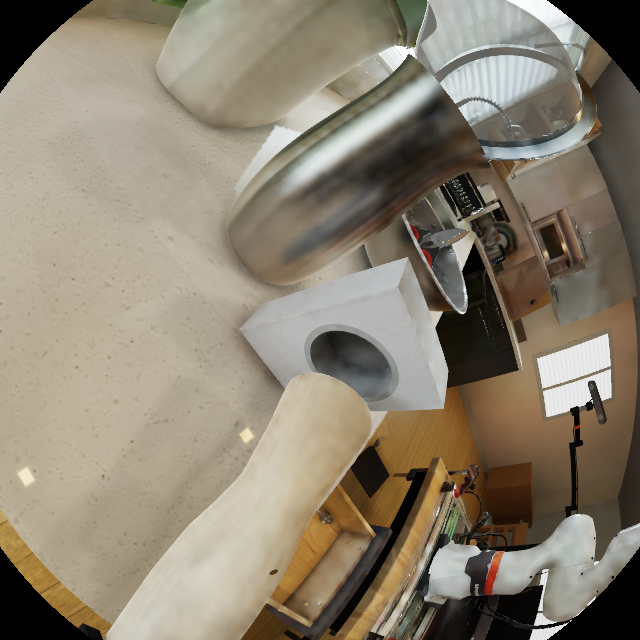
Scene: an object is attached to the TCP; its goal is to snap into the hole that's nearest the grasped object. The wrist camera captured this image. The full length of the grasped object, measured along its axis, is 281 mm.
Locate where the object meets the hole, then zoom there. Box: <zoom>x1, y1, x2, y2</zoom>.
<zoom>50, 250, 440, 640</zoom>
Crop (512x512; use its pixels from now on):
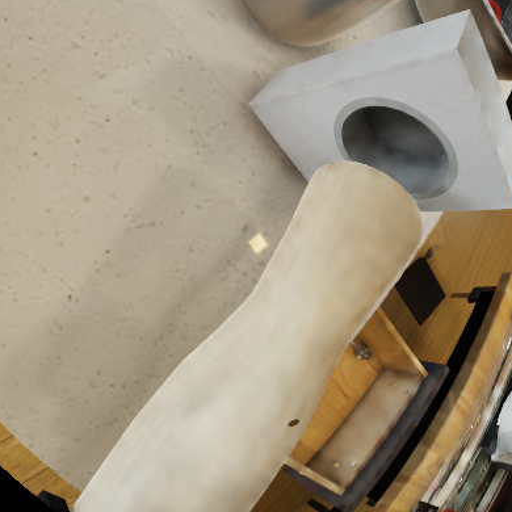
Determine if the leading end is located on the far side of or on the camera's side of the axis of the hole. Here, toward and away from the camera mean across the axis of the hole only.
Far side
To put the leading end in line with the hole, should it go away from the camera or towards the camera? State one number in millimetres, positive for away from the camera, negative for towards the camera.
-4.4
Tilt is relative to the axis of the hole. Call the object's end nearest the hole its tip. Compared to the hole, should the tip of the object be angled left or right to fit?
Left.
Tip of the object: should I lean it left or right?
Left.
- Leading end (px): x=372, y=200
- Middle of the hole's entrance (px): x=394, y=154
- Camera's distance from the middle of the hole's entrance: 13.4 cm
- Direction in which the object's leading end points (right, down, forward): [0.46, -0.57, 0.69]
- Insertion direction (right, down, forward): [0.40, -0.59, 0.70]
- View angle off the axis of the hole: 51°
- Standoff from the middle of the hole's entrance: 19.5 mm
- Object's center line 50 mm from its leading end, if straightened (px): x=305, y=328
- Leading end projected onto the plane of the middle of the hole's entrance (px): x=391, y=161
